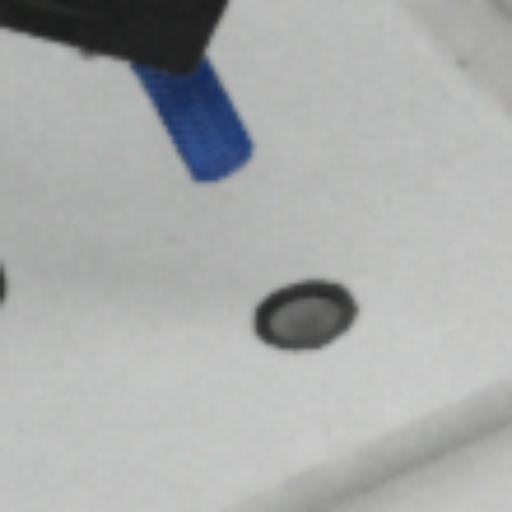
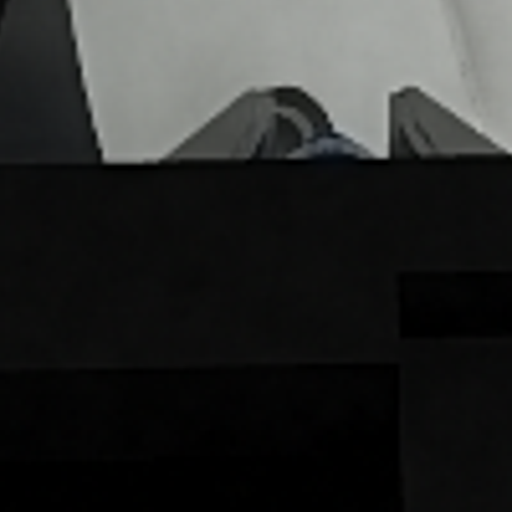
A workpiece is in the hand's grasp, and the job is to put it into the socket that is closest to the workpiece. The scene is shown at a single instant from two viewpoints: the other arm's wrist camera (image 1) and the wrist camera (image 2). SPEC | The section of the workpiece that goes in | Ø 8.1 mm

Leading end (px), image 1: [223, 162]
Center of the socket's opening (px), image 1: [304, 315]
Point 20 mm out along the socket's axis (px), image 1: [274, 188]
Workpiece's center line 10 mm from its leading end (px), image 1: [186, 91]
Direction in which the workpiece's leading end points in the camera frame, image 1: [0.27, 0.79, 0.55]
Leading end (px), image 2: [330, 176]
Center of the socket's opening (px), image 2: [281, 145]
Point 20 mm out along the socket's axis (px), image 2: [309, 128]
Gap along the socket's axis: 26.2 mm
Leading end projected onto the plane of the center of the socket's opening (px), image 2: [292, 193]
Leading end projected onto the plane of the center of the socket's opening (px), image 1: [265, 331]
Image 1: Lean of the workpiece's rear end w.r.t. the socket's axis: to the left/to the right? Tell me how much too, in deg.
Left, 12°
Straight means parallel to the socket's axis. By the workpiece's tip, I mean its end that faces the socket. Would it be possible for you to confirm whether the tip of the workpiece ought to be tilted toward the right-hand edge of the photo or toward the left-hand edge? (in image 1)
It ought to be tilted toward the left-hand edge.
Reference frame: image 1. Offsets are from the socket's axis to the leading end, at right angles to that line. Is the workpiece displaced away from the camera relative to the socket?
No
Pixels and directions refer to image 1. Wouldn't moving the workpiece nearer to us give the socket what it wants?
No
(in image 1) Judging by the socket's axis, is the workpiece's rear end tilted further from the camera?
Yes
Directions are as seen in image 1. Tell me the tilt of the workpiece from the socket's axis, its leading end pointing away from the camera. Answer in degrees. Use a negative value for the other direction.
-10
